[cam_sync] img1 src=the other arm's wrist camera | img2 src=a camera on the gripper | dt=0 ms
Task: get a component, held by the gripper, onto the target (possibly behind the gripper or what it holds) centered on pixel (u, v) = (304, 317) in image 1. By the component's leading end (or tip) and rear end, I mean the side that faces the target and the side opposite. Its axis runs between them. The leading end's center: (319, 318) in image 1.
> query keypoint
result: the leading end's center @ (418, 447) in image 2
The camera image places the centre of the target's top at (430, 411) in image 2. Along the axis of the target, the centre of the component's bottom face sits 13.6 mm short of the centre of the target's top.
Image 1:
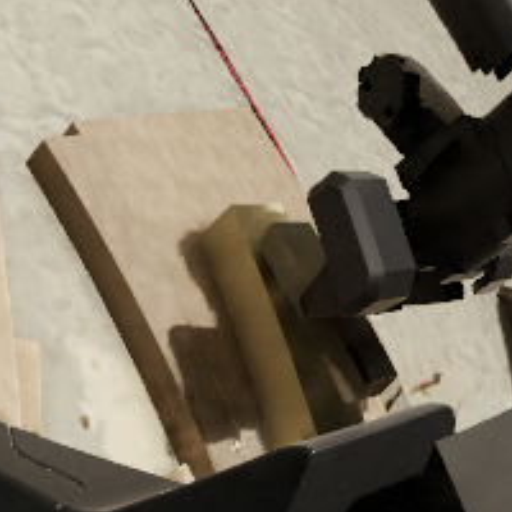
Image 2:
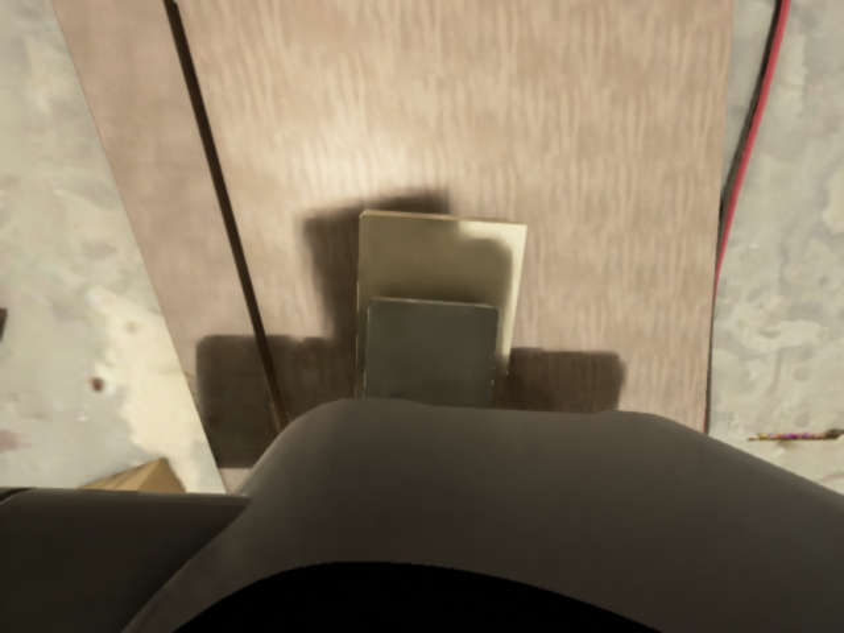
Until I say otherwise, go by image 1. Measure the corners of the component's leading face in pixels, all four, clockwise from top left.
(256, 243), (293, 242), (380, 396), (344, 404)
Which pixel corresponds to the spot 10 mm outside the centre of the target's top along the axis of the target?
(315, 308)
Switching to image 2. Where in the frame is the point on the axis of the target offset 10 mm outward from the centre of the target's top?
(433, 424)
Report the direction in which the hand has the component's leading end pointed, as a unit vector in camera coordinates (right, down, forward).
[-0.09, -0.10, 0.99]
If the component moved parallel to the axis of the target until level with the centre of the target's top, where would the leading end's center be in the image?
(415, 427)
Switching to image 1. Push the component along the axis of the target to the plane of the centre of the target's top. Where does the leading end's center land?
(304, 329)
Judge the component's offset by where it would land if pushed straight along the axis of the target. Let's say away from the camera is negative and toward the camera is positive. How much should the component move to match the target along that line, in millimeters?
-7.0 mm
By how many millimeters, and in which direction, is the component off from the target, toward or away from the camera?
7.0 mm toward the camera
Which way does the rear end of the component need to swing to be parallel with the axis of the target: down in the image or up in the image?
Down
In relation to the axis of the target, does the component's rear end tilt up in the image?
Yes
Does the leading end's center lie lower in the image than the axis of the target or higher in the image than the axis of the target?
Lower
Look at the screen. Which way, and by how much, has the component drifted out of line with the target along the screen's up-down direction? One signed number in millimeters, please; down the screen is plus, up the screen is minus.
+6.1 mm
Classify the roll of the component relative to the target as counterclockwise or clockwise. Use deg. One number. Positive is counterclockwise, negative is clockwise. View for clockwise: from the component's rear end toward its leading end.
-1
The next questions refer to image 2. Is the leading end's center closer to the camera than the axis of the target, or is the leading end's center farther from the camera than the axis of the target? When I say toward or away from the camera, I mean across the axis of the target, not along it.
Farther
